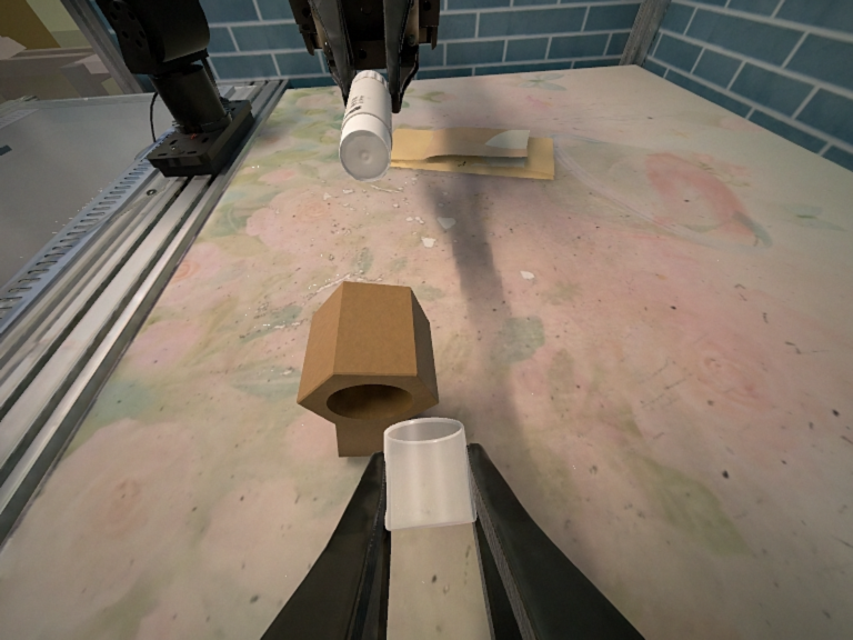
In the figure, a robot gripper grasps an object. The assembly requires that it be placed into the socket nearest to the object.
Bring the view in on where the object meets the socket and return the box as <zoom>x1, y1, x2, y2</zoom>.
<zoom>250, 230, 620, 600</zoom>
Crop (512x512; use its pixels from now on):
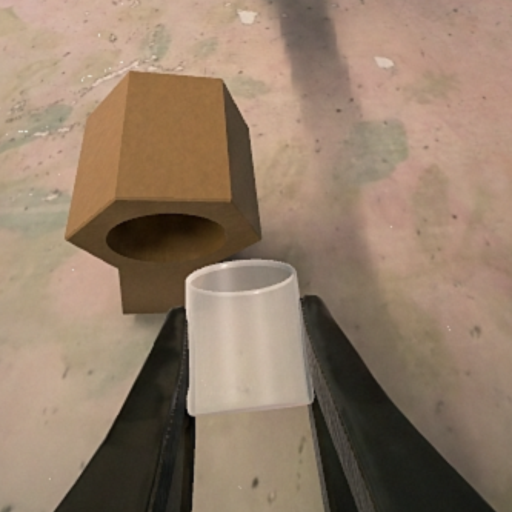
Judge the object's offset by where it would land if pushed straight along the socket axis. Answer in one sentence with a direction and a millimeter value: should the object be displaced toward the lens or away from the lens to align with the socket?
It should be displaced 7 mm away from the lens.
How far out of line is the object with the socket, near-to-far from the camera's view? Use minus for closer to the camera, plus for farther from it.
-7 mm
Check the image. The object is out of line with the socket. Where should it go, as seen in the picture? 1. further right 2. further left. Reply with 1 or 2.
2
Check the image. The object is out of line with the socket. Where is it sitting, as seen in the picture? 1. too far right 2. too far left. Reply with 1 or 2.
1
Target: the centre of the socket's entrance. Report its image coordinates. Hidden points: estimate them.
x=168, y=240
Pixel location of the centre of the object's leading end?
x=241, y=277
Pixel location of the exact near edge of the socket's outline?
x=163, y=213
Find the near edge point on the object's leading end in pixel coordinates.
x=245, y=259
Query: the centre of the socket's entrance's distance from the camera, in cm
11.4 cm
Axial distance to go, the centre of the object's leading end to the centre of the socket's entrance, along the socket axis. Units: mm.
13 mm
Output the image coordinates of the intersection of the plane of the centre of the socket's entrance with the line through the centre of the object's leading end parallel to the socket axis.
x=236, y=224
